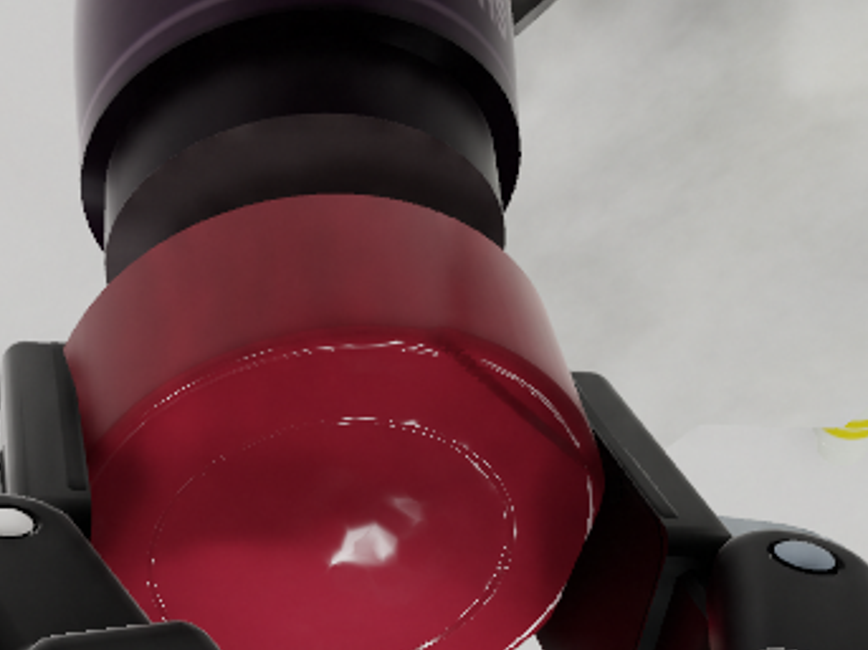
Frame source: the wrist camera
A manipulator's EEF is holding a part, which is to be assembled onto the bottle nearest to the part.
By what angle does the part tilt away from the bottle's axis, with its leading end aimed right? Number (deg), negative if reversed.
-5
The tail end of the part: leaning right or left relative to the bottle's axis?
right
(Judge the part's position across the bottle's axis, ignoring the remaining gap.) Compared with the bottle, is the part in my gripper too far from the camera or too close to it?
It's too close to the camera.
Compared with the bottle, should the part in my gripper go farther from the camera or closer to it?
It should go farther from the camera.
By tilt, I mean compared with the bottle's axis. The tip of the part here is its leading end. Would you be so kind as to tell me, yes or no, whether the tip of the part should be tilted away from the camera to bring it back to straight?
No
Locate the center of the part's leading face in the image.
[299, 408]
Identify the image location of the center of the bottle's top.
[302, 264]
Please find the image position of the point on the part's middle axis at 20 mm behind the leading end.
[327, 550]
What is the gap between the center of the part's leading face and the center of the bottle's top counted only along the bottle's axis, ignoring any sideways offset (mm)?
21 mm
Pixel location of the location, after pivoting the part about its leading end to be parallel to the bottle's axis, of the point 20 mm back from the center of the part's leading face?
[310, 581]
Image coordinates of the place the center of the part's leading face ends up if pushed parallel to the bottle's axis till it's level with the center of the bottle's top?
[289, 246]
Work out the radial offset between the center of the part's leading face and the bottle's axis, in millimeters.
3 mm
